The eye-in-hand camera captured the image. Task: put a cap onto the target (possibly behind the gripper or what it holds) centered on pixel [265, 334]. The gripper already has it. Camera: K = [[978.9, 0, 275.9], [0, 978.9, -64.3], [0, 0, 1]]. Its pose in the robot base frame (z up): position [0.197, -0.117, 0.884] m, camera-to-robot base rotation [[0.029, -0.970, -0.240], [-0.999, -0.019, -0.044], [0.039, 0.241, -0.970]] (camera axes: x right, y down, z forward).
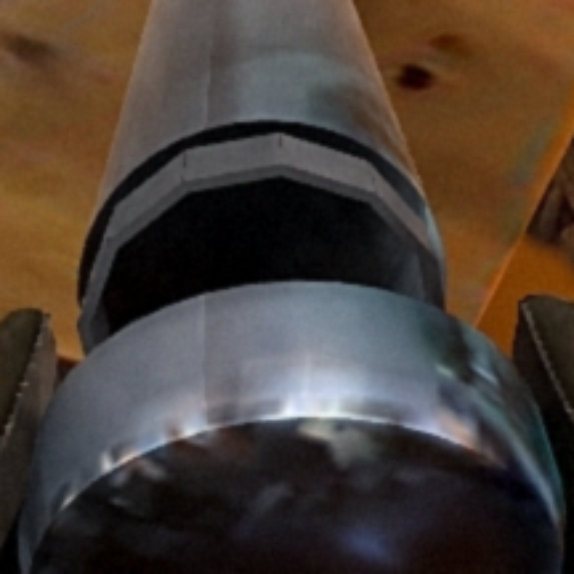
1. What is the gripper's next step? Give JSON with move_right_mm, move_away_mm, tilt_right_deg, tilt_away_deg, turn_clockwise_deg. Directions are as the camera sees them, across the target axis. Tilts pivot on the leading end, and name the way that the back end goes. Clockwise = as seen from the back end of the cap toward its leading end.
{"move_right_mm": -1.6, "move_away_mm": 3.6, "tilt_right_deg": 1, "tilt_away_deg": -13, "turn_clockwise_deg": 0}
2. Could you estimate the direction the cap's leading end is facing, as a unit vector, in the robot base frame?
[0.22, 0.01, -0.98]
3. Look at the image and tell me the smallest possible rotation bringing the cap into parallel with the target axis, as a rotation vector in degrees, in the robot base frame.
[0, 13, 0]
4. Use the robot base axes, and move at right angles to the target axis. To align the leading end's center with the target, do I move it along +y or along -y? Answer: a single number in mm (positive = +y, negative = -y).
1.4
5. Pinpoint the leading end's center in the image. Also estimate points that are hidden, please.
(289, 468)
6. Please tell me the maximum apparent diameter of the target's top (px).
369
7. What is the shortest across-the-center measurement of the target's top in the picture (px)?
317
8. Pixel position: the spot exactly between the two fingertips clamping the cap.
(286, 344)
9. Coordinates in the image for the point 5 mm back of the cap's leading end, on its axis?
(292, 523)
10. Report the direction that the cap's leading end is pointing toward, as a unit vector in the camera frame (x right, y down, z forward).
[-0.04, -0.45, 0.89]
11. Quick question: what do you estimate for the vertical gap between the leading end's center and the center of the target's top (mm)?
23.8
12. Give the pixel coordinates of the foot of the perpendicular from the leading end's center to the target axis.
(272, 502)
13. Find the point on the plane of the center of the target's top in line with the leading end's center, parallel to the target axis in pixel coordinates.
(278, 306)
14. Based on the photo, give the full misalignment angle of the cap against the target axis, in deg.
13
